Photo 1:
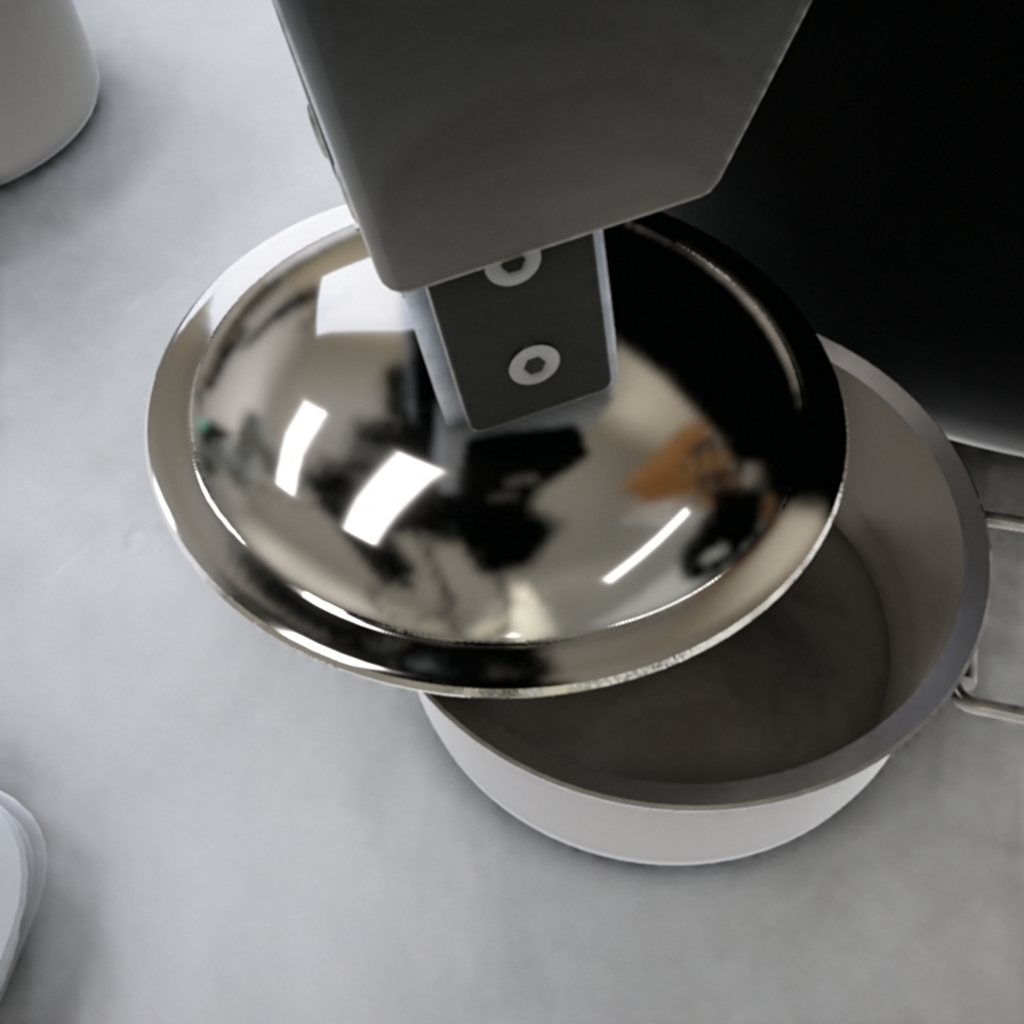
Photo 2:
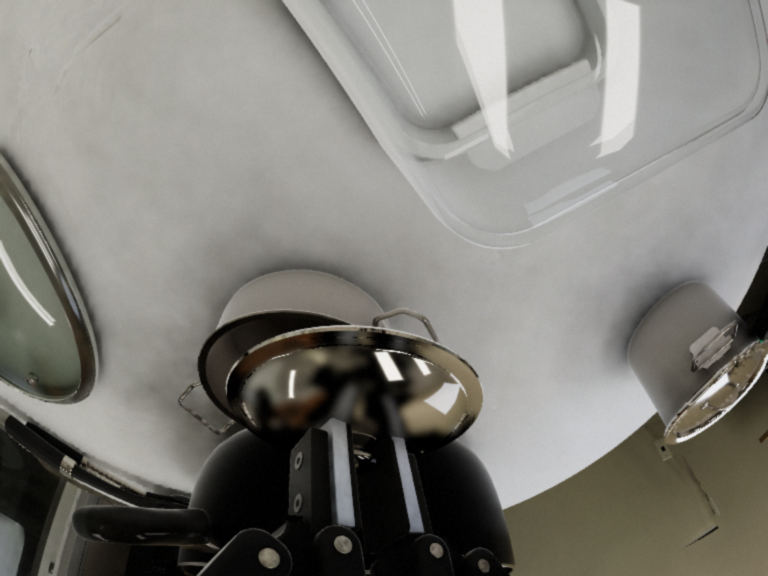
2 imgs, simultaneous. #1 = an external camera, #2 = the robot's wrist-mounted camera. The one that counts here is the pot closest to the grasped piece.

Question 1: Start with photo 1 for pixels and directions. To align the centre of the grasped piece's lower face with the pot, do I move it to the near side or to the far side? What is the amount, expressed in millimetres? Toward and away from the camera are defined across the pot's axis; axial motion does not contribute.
near side, 7.1 mm

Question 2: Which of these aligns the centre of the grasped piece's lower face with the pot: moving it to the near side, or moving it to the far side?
near side

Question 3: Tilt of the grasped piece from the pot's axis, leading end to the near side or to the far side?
near side

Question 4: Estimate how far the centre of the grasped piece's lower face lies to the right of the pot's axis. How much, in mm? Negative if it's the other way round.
-25.0

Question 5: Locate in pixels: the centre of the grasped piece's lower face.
(499,401)

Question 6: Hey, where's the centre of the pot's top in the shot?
(670,511)

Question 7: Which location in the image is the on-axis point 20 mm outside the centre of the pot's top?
(680,422)

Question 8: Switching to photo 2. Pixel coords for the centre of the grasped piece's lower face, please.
(354,410)

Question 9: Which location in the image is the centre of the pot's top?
(299,392)

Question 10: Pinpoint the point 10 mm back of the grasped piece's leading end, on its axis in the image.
(353,433)

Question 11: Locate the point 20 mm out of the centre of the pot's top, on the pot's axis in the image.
(294,431)

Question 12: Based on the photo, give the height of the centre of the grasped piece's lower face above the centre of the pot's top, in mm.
16.0 mm

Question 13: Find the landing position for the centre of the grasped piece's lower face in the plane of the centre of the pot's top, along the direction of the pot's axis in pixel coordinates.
(353,378)

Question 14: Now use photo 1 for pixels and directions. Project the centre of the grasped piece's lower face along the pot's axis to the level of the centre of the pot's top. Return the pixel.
(505,471)

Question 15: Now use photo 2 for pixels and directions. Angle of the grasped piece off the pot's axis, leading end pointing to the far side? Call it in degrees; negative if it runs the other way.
-4
